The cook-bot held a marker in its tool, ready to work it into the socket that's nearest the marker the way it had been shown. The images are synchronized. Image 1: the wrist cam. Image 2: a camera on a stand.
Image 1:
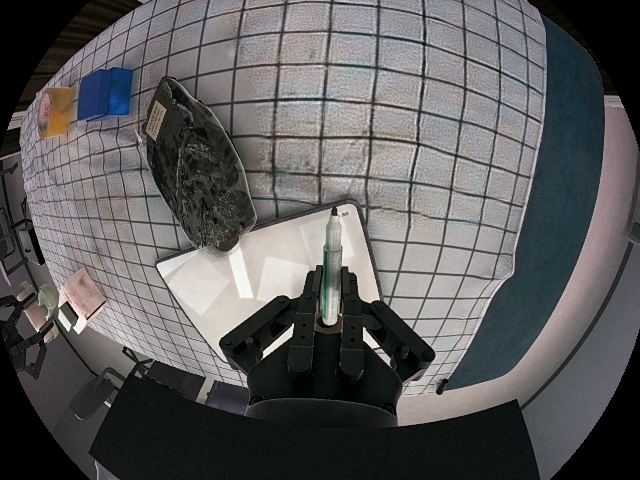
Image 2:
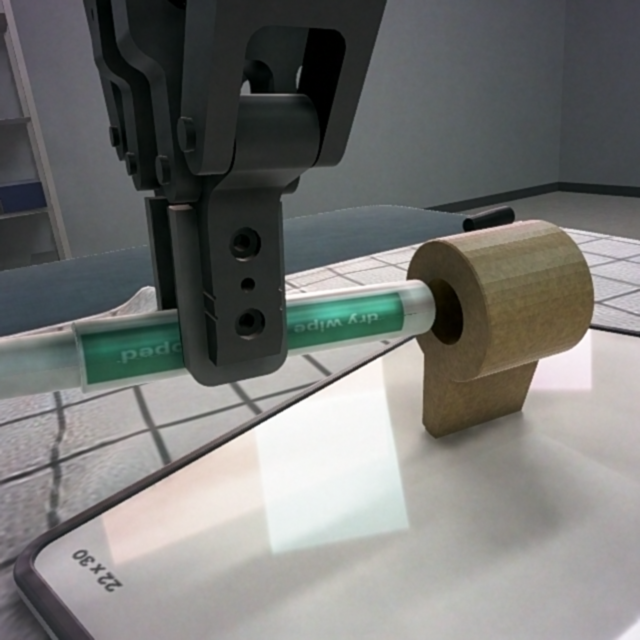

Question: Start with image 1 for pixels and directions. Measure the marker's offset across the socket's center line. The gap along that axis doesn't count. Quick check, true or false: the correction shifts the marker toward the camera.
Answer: False
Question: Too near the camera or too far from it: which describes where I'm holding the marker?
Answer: Too near the camera.
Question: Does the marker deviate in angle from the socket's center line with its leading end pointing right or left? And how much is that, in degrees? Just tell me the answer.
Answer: right, 4.1°
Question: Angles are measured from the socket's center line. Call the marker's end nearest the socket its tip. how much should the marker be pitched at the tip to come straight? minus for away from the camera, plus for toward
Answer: +6.4°
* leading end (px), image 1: [329, 320]
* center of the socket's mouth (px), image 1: [325, 321]
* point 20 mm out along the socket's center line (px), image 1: [328, 307]
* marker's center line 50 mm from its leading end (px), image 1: [331, 284]
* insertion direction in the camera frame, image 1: [-0.09, 0.90, 0.42]
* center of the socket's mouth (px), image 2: [442, 311]
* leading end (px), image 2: [420, 306]
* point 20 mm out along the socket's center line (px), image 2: [378, 327]
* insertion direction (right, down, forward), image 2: [0.92, -0.21, 0.34]
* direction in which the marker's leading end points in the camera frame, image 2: [0.89, -0.13, 0.44]
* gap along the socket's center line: 4.7 mm
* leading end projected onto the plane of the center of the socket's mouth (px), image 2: [435, 302]
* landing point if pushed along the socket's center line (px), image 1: [329, 323]
